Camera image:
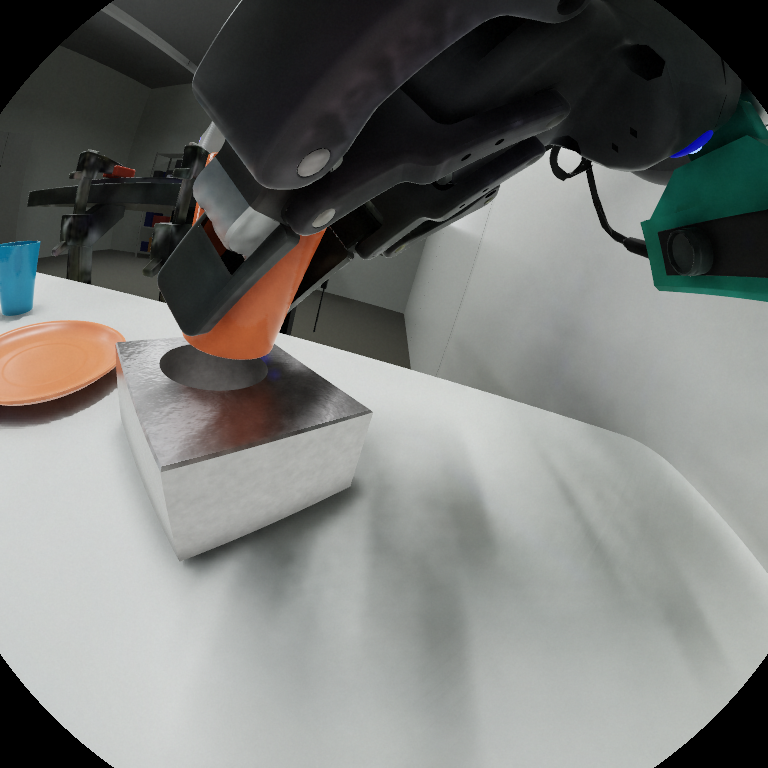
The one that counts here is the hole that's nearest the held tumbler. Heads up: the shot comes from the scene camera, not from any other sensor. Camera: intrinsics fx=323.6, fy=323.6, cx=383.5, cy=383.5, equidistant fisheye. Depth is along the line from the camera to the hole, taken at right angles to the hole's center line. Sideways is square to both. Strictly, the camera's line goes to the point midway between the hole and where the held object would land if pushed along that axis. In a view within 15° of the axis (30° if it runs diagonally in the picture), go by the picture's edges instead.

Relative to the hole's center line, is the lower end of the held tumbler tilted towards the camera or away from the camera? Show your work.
If it were straight, the held tumbler would be seen about 71° from end-on
It's seen about 67° from end-on
Its back end leans 71 - 67 = 4° towards the camera, so its lower end points away from the camera
Final answer: Away

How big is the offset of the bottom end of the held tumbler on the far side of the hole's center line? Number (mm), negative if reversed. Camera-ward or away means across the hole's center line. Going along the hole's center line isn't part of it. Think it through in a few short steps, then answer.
Lower end at (227, 338), hole at (213, 363)
Gap along the axis ≈ 9.0 mm
Pushed straight in, it lands at (224, 364)
Its miss has a component of 0.3 px away from the camera
Scale that way ≈ 1.23 px/mm
Offset = 0.3 / 1.23 = 0.2 mm
Final answer: 0.2

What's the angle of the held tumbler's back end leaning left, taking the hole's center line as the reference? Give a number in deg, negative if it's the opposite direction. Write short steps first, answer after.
Lower end at (227, 338)
10 mm back along its center line: (233, 308)
If it were straight, that would be at (231, 307)
The difference has a component of 2.5 px right
At about 3.13 px/mm, that's 2.5 / 3.13 = 0.8 mm
Its back end leans asin(0.8 / 10) = 5° that way, so its lower end points left
Final answer: -5

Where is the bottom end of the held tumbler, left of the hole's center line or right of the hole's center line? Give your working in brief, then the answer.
Lower end at (227, 338), hole at (213, 363)
Gap along the axis ≈ 9.0 mm
Pushed straight in, it lands at (224, 364)
Its miss has a component of 10.6 px right
Scale that way ≈ 2.93 px/mm
Offset = 10.6 / 2.93 = 3.6 mm
Final answer: Right
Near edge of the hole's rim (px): (210, 390)
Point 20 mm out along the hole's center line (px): (220, 303)
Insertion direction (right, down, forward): [-0.28, 0.89, 0.37]
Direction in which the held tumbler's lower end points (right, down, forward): [-0.37, 0.85, 0.37]
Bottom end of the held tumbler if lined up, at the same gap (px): (216, 337)
